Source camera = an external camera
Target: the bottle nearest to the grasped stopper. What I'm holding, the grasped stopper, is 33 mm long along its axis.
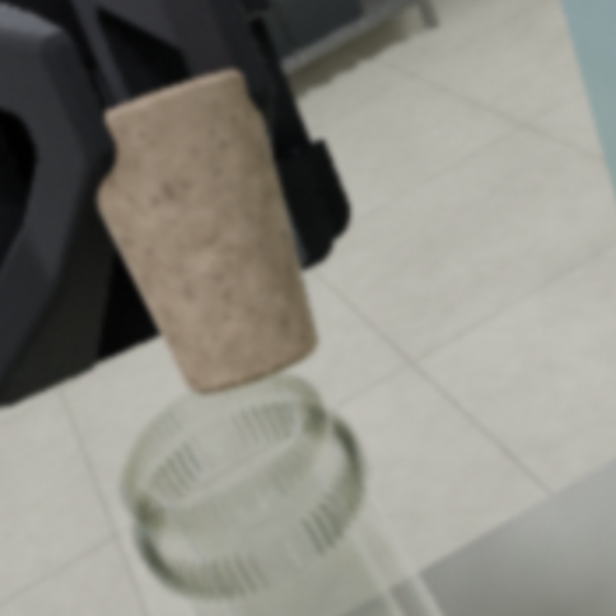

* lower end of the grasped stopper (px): [255, 370]
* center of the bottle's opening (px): [214, 435]
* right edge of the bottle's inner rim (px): [292, 393]
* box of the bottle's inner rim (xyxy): [134, 378, 296, 498]
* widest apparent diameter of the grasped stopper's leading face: 140 px
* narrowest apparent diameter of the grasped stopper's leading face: 22 px
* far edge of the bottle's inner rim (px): [195, 395]
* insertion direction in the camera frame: [0.38, 0.75, 0.54]
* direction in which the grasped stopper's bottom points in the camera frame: [0.34, 0.92, 0.19]
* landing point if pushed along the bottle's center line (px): [276, 410]
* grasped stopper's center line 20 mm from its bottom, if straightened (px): [184, 232]
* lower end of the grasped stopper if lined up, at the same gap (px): [192, 396]

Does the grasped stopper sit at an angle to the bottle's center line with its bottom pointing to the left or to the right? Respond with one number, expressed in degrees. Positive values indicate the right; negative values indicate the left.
-8

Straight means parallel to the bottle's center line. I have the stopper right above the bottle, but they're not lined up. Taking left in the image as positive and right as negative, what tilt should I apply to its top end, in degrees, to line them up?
8°

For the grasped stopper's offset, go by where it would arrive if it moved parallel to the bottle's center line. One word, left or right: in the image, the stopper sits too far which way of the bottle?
right

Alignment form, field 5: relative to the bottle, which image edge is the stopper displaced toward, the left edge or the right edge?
Right edge

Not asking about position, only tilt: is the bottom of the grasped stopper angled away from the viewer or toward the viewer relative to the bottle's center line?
toward
